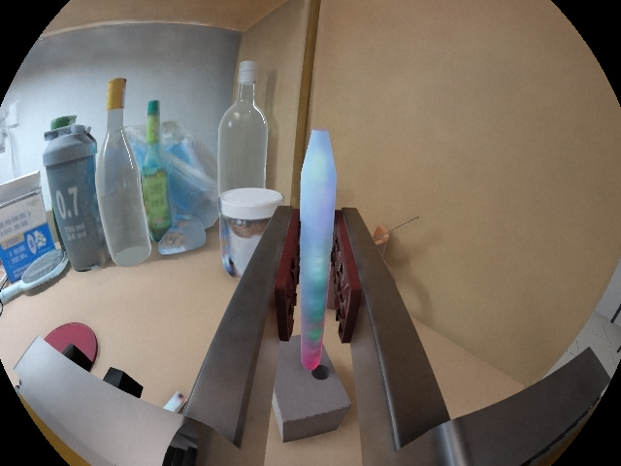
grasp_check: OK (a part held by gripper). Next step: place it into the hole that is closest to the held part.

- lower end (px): (310, 364)
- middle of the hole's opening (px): (320, 372)
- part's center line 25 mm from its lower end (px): (311, 344)
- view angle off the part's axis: 25.2°
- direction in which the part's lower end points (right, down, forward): [-0.02, 0.85, 0.53]
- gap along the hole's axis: 8.4 mm
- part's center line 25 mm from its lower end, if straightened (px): (314, 339)
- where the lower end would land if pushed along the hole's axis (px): (309, 371)
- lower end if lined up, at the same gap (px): (322, 365)
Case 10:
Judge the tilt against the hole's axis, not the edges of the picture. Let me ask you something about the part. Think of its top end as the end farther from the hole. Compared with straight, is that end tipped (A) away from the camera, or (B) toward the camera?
B
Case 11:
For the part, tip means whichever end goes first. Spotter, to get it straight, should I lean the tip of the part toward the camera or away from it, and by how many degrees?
Toward the camera, 8.9°
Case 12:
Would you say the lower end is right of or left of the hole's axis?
left
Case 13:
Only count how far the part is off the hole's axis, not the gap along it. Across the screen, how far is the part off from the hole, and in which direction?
7.1 mm to the left
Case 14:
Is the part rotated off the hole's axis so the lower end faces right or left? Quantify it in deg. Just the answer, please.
2.5° right
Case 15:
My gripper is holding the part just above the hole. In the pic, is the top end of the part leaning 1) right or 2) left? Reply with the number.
2
